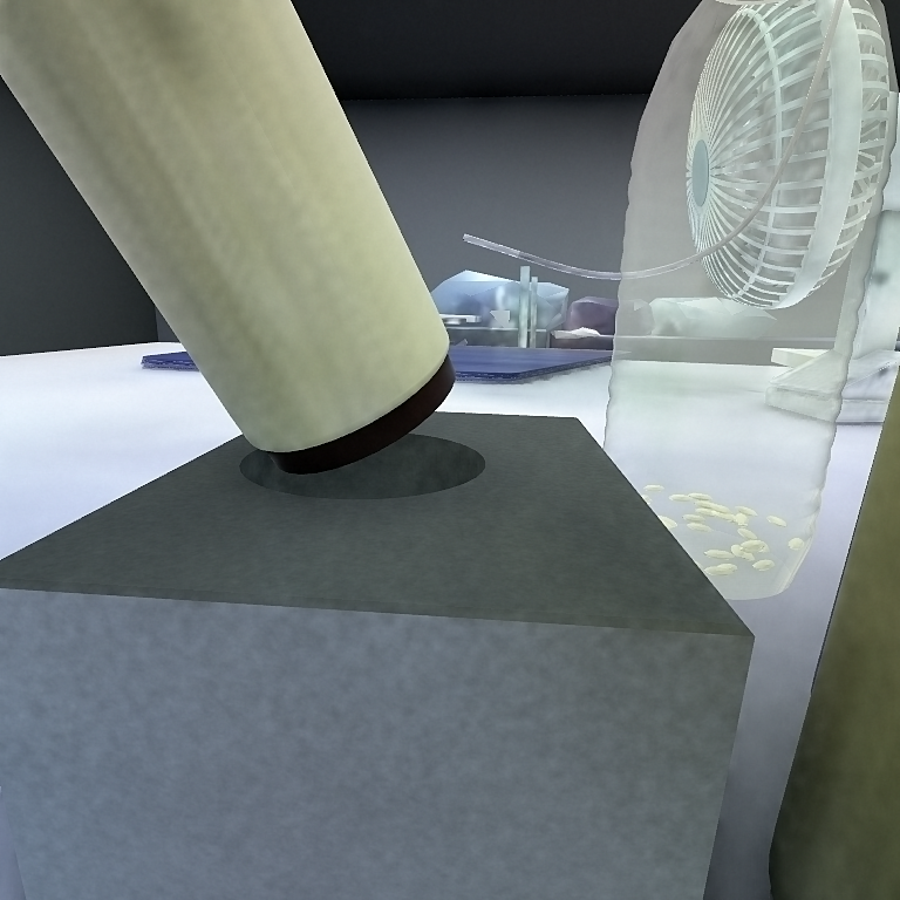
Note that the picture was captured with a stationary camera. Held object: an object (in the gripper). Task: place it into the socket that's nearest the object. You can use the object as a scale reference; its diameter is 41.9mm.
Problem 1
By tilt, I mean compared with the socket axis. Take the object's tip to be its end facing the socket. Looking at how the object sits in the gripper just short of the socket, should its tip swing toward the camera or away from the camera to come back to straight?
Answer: Its tip should swing 13° toward the camera.
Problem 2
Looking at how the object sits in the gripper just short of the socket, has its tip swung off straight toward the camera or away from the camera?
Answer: Its tip has swung 13° away from the camera.
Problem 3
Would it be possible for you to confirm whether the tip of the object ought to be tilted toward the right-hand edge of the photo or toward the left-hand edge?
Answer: It ought to be tilted toward the left-hand edge.
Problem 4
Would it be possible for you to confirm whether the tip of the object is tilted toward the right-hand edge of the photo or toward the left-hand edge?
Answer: It is tilted toward the right-hand edge.
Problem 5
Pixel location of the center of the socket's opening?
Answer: [366, 458]
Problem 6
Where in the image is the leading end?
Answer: [363, 409]
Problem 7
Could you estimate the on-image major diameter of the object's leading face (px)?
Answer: 202
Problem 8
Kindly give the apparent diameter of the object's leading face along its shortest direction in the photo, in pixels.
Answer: 76
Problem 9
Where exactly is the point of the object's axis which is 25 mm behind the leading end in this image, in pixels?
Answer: [296, 290]
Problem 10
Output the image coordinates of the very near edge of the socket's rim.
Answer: [367, 499]
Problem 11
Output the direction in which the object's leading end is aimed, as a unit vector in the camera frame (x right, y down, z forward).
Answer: [0.38, 0.78, 0.49]
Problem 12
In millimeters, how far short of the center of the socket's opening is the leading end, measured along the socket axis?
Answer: 9.9 mm
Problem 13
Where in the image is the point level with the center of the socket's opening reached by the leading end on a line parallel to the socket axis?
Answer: [363, 458]
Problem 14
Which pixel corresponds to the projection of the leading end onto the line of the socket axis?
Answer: [366, 409]
